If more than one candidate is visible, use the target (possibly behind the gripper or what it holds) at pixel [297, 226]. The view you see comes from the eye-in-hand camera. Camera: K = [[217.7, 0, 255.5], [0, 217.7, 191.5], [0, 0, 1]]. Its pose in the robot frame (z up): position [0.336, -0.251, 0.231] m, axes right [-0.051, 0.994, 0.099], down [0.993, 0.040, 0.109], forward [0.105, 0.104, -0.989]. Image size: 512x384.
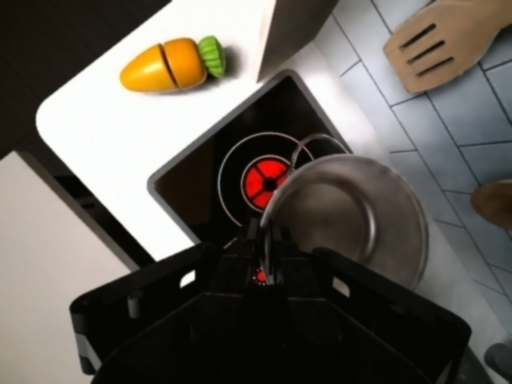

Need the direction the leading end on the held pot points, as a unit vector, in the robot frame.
[0.12, 0.00, -0.99]
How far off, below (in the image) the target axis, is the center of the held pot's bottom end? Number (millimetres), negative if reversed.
-7.1
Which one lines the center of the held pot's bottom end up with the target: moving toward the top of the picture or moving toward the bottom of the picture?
down
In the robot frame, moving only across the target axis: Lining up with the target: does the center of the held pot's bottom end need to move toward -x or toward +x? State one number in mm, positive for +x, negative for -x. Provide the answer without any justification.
7.5
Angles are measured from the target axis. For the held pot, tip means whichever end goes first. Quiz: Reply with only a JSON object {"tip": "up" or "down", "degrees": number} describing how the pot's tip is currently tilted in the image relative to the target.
{"tip": "down", "degrees": 7}
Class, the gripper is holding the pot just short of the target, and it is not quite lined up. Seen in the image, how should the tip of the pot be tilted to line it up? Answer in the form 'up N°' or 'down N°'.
up 7°
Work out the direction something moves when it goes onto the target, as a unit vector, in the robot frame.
[0.00, 0.00, -1.00]
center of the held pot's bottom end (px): (317, 230)
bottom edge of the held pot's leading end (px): (318, 284)
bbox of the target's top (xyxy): [149, 72, 422, 358]
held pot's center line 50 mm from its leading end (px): (345, 242)
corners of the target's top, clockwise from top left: (149, 184), (289, 72), (422, 262), (304, 358)
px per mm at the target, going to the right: 0.9
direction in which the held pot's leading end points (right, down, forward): [-0.10, 0.01, 0.99]
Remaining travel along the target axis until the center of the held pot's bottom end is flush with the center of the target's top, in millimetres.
Can't tell exactly from this far: roughly 35 to 61 mm. A closer look would help.
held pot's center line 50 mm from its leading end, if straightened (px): (345, 250)
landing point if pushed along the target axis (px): (304, 220)
